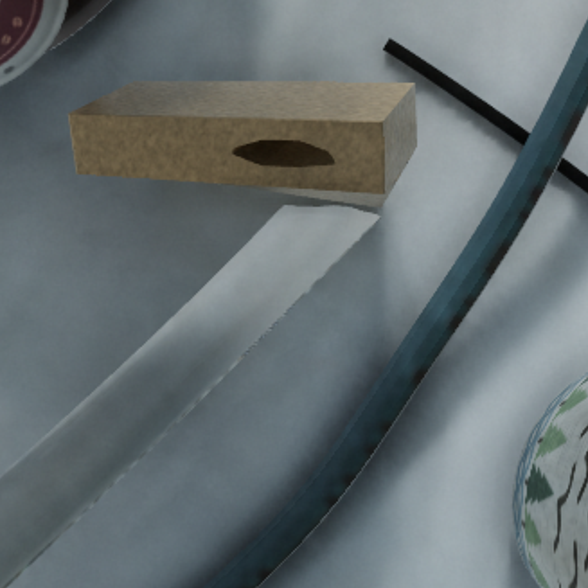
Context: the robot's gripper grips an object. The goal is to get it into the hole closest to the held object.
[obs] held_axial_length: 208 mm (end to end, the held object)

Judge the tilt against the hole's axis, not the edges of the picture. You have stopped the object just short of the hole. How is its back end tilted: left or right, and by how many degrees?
Right, 3°

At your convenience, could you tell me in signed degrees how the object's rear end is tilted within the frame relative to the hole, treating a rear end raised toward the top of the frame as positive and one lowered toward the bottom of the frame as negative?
+3°

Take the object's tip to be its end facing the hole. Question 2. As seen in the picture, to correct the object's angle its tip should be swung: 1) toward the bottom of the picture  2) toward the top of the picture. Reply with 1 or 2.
2

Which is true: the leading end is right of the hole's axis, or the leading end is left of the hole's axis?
right

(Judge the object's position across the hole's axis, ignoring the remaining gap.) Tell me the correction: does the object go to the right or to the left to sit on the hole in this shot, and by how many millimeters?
To the left, 10.5 millimeters

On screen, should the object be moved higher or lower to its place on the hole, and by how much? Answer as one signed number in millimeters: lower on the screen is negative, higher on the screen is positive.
+5.3 mm

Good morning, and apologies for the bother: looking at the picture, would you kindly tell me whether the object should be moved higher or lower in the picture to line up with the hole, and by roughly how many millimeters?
Higher, by 5.3 mm

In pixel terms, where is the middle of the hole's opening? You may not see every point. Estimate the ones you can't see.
[282, 153]

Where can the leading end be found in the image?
[332, 208]

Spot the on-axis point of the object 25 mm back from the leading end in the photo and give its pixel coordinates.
[287, 269]

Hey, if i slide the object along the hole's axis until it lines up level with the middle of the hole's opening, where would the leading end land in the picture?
[336, 203]

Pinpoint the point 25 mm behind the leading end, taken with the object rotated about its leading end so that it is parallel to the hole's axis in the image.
[276, 274]
